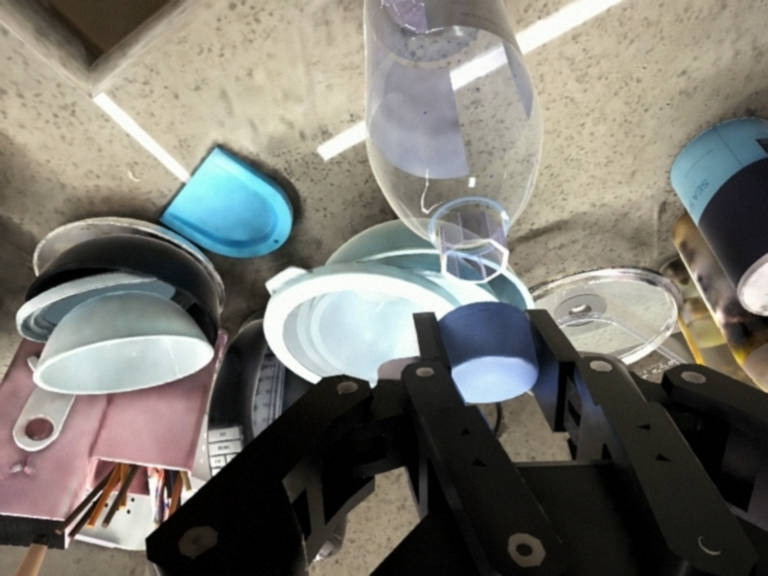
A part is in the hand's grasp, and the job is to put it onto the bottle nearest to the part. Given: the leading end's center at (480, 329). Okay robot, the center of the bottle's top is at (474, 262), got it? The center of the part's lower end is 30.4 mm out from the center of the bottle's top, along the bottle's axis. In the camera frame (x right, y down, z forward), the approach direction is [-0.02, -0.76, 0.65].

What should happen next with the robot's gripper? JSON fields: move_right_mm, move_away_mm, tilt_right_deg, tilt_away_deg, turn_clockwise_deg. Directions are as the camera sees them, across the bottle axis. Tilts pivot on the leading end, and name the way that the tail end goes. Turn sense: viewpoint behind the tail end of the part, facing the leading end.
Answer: {"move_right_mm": 1.7, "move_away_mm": 1.6, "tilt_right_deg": 0, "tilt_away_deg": -1, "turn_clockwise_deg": 0}

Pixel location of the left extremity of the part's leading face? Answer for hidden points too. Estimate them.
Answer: (433, 336)

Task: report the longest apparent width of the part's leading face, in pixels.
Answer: 96

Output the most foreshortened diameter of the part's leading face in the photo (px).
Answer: 53

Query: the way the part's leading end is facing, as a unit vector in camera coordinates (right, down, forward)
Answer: [-0.02, -0.77, 0.63]

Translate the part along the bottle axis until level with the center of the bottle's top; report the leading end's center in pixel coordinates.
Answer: (469, 260)
